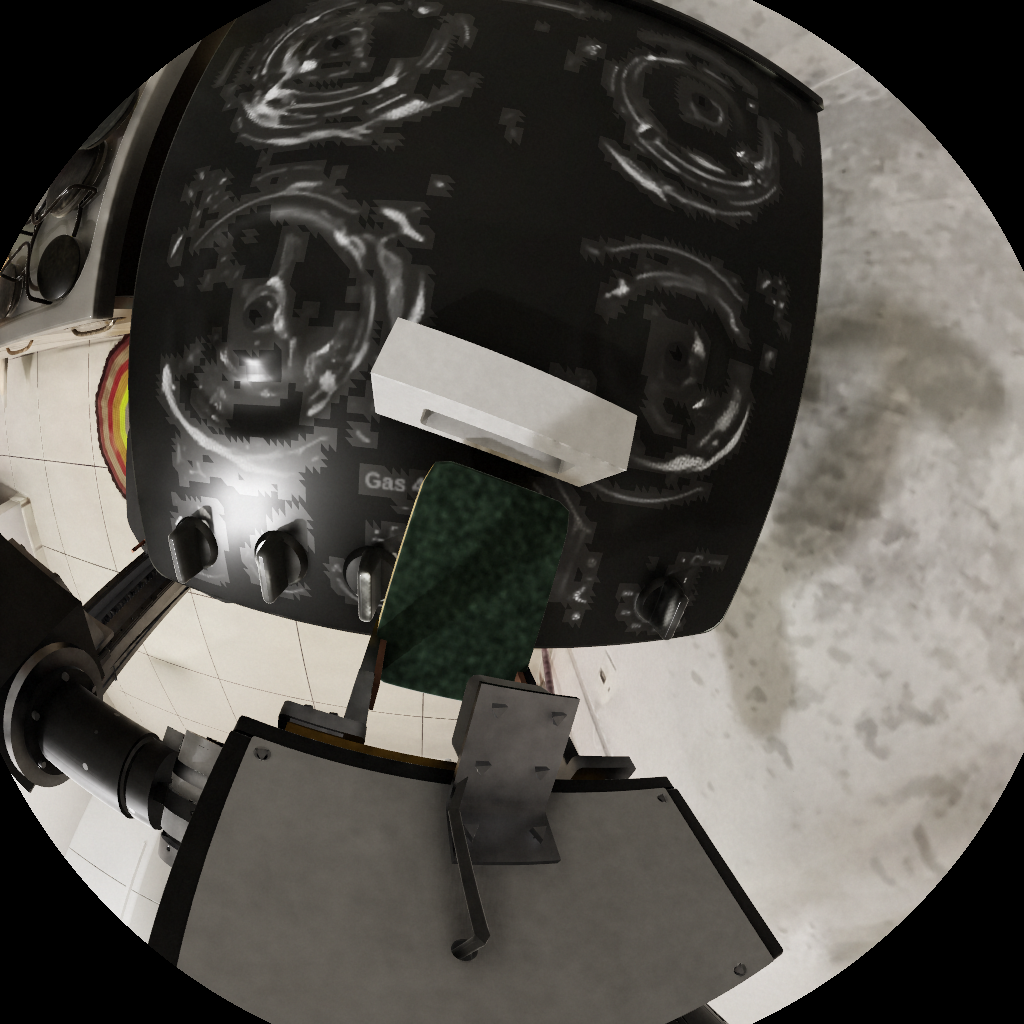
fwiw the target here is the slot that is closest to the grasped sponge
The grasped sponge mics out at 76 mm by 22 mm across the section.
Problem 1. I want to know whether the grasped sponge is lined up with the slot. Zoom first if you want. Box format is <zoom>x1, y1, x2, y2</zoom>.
<zoom>260, 250, 720, 710</zoom>
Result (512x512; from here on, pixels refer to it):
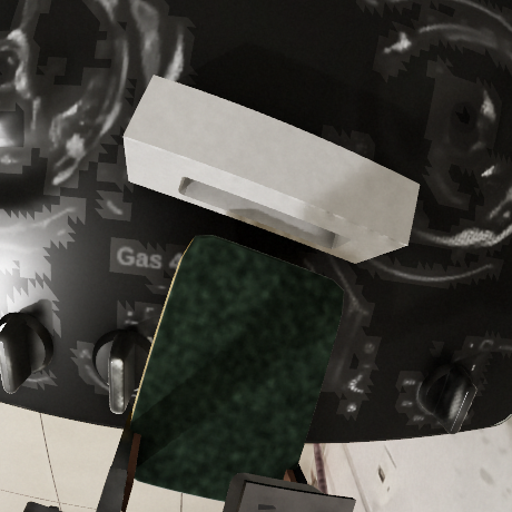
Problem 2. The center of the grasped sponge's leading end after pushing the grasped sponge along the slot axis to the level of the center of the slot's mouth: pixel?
(278, 229)
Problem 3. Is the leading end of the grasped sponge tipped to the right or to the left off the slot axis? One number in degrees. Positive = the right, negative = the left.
0
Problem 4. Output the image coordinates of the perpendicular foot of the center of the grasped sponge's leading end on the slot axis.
(253, 246)
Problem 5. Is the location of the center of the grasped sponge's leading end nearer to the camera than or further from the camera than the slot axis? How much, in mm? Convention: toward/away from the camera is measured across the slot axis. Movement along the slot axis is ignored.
Further, 13.0 mm
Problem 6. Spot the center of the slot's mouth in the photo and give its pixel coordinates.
(263, 215)
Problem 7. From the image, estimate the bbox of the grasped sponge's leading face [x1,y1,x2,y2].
[201, 232, 333, 283]
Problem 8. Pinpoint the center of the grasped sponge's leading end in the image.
(269, 259)
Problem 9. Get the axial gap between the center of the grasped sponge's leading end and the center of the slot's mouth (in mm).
14.9 mm
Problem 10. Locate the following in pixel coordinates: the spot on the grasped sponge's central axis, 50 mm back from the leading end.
(236, 365)
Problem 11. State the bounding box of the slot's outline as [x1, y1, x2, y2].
[177, 175, 353, 250]
